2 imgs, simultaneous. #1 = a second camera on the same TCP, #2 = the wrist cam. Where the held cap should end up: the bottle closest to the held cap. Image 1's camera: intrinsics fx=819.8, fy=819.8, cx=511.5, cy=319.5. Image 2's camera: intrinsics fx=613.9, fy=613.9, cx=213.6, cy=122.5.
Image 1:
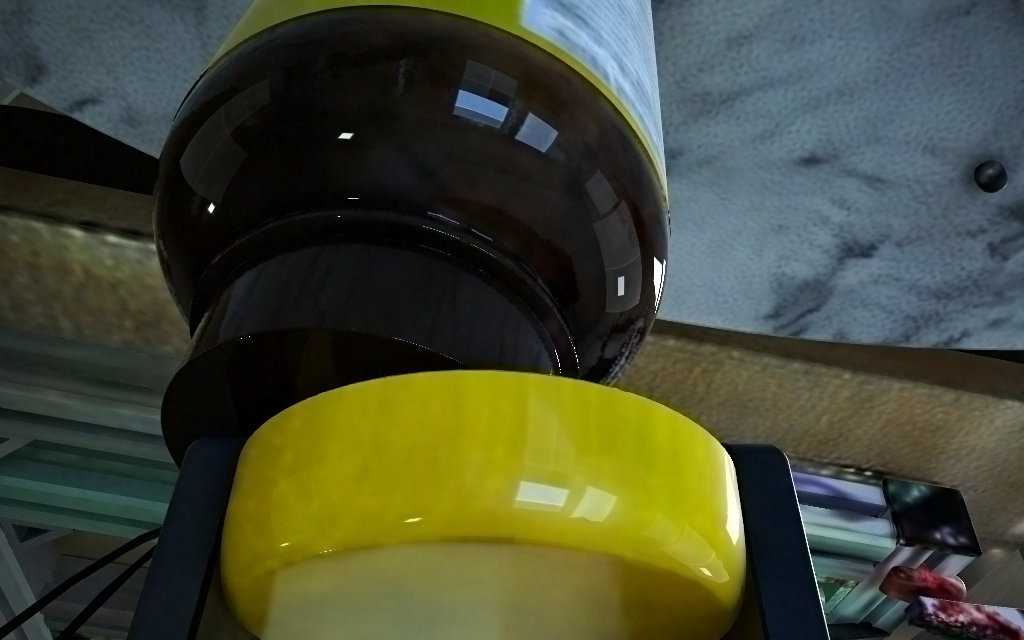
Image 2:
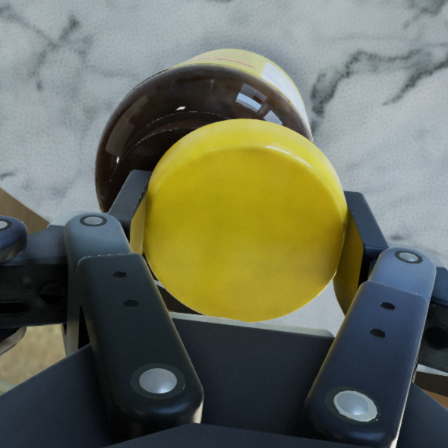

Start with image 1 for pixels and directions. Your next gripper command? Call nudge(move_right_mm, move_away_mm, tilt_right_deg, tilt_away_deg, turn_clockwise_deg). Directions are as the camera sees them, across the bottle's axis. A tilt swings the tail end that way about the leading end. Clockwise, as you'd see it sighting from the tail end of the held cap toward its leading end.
nudge(-16.0, 6.2, -6, -9, 0)
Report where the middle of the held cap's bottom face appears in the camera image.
(488, 497)
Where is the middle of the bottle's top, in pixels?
(358, 467)
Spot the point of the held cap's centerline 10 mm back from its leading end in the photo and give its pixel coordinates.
(485, 583)
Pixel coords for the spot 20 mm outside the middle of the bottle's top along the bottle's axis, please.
(318, 621)
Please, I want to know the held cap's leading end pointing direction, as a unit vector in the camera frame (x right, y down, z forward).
[0.02, -0.81, 0.59]
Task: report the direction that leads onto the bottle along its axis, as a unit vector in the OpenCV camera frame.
[0.09, -0.70, 0.71]
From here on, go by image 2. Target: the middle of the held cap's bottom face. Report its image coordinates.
(243, 212)
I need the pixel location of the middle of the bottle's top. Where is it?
(187, 210)
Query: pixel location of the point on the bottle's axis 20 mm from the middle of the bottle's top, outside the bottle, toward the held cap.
(175, 233)
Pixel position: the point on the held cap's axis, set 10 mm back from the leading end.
(243, 230)
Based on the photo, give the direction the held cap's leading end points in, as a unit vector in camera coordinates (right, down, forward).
[0.06, -0.33, 0.94]
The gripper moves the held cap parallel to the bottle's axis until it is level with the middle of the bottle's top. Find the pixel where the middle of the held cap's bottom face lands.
(244, 207)
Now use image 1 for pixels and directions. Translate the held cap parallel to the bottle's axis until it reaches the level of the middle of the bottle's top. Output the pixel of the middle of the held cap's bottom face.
(492, 462)
